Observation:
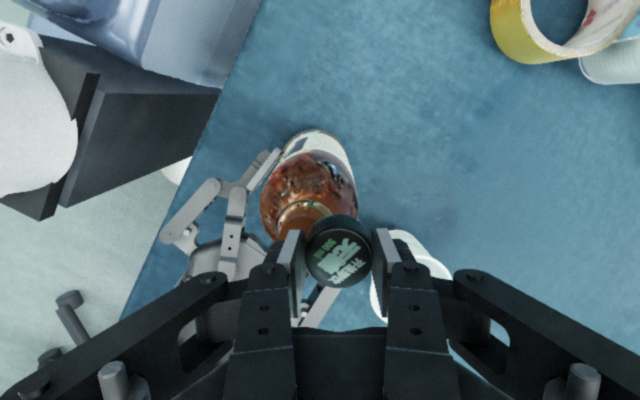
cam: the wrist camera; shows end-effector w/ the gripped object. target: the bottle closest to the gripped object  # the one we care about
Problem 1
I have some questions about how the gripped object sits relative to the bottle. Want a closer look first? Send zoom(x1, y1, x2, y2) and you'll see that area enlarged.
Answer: zoom(210, 130, 430, 350)
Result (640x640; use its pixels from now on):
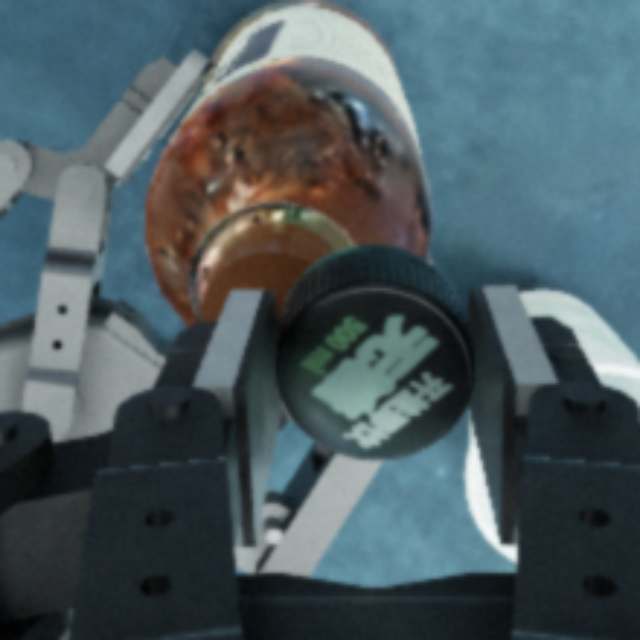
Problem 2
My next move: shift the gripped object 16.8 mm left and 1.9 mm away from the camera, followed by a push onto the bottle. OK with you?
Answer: Yes. It's already straight, so go ahead.
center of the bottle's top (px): [273, 321]
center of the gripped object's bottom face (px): [372, 331]
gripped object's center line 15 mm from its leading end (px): [372, 372]
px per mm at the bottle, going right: 5.9
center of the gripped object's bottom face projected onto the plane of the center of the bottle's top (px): [372, 322]
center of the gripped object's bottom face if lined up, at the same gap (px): [271, 330]
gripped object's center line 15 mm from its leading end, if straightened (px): [372, 371]
